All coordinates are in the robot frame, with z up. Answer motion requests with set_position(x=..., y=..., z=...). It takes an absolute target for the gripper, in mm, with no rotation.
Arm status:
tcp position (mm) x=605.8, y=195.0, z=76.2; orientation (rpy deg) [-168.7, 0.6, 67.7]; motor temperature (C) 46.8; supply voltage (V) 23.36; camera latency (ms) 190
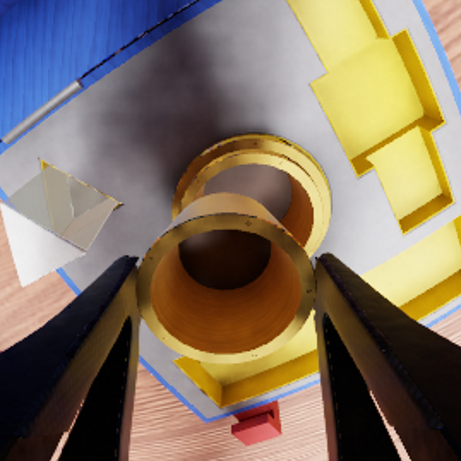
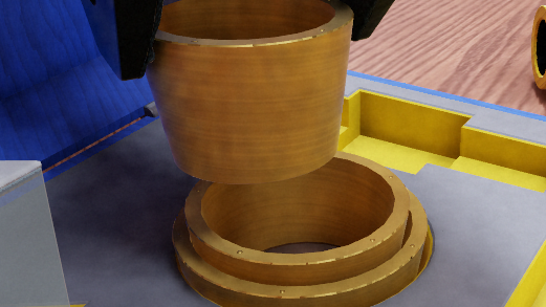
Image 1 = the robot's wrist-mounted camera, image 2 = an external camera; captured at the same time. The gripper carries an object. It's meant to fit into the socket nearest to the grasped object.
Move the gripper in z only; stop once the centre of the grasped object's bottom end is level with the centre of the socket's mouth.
set_position(x=605.8, y=195.0, z=61.1)
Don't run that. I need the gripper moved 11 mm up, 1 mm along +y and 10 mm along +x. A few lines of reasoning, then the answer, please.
Now at x=605.8, y=195.0, z=76.2
Move by x=10.0, y=1.0, z=11.0
x: 605.8 + 10.0 = 615.8
y: 195.0 + 1.0 = 196.0
z: 76.2 + 11.0 = 87.2
So: set_position(x=615.8, y=196.0, z=87.2)
